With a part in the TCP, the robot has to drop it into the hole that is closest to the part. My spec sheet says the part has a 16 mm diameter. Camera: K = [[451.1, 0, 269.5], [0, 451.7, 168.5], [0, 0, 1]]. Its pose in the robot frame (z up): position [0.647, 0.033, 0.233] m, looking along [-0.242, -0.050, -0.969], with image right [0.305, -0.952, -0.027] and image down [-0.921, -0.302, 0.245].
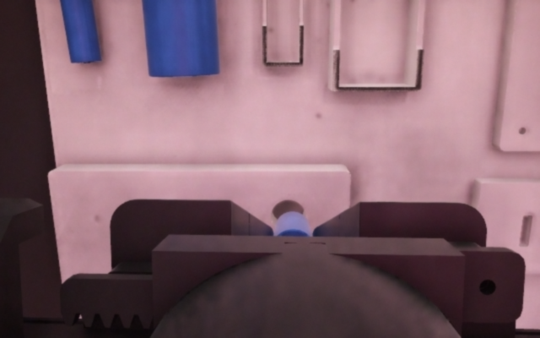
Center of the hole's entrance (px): (288, 216)
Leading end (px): (292, 228)
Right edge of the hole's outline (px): (305, 216)
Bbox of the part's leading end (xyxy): [275, 211, 309, 246]
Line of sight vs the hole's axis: 20.2°
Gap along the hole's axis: 19.9 mm
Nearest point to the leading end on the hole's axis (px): (288, 231)
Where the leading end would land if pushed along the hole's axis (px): (291, 213)
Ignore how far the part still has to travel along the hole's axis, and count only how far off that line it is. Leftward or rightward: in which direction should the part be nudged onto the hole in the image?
Leftward
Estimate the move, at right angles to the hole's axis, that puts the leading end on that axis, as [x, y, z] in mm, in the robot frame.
[-2.0, 1.1, 0.0]
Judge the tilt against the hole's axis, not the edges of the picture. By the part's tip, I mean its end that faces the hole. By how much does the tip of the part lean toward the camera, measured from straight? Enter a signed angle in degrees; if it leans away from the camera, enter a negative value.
-12.4°
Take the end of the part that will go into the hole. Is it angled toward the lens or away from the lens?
Away from the lens
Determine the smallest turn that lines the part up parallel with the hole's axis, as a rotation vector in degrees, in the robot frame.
[5, -11, 0]
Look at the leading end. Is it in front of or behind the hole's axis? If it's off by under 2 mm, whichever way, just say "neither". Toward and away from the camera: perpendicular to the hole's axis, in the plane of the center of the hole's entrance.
neither
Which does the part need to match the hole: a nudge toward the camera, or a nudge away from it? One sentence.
It needs a nudge away from the camera.
